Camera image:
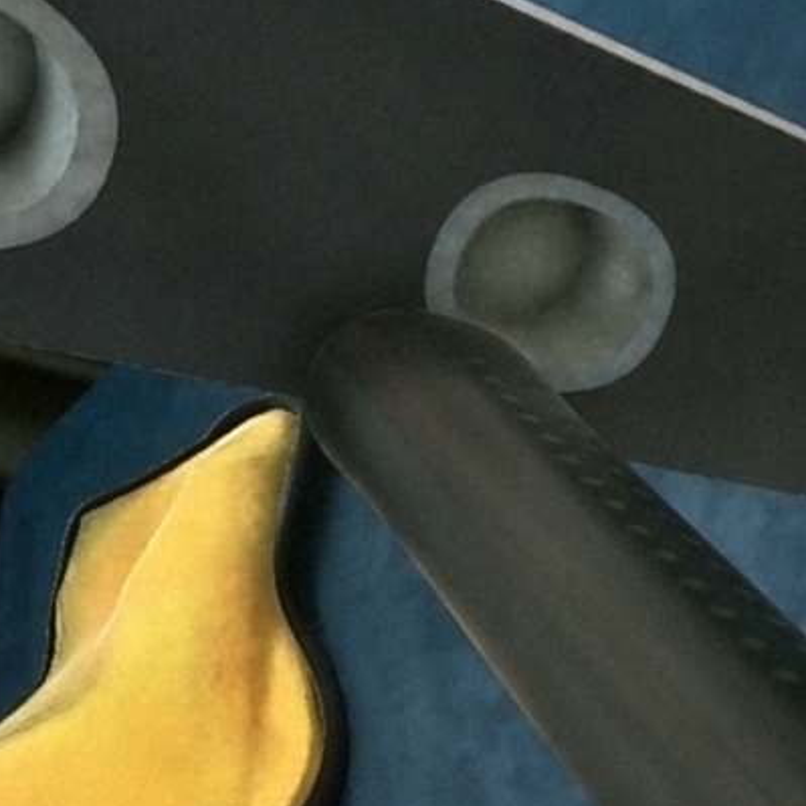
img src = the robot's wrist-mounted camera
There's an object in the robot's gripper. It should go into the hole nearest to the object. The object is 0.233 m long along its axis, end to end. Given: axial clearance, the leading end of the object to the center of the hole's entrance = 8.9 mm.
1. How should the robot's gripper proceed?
Tilt the object's tail end 3.2° down in the image, pivoting on its leading end. Shift the object 20.4 mm right and 2.2 mm up in the image. Then slide it straight in.
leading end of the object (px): (418, 392)
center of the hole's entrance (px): (557, 287)
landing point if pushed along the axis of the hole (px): (388, 359)
